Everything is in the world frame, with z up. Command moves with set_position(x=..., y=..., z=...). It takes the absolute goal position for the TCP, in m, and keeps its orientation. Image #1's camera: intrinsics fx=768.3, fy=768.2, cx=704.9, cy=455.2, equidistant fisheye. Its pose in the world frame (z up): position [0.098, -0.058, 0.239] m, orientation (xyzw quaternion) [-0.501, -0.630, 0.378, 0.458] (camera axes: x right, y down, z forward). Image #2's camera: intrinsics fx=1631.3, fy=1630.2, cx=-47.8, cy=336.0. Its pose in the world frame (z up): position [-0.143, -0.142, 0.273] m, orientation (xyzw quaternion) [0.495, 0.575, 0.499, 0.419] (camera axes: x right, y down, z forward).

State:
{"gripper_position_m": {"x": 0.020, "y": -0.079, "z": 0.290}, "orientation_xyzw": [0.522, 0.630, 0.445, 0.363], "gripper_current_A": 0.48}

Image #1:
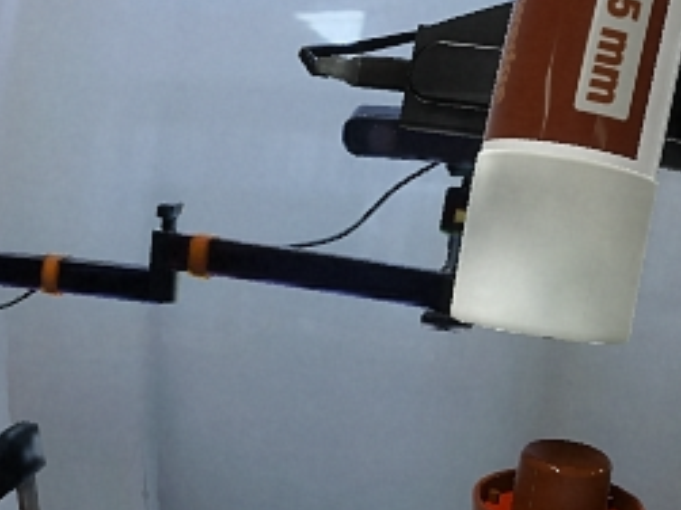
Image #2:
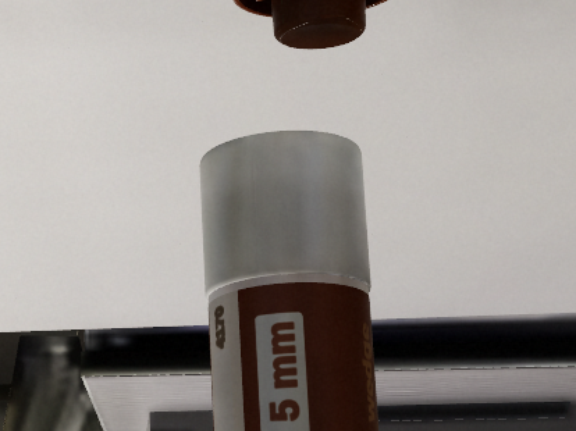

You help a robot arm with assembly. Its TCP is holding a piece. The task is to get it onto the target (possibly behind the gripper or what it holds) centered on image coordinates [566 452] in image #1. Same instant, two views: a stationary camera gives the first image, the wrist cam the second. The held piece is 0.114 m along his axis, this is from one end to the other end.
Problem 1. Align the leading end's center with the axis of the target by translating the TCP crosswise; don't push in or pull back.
set_position(x=0.017, y=-0.075, z=0.290)

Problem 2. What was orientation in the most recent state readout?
[0.522, 0.630, 0.445, 0.363]

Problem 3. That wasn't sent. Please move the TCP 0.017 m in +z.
set_position(x=0.020, y=-0.079, z=0.307)
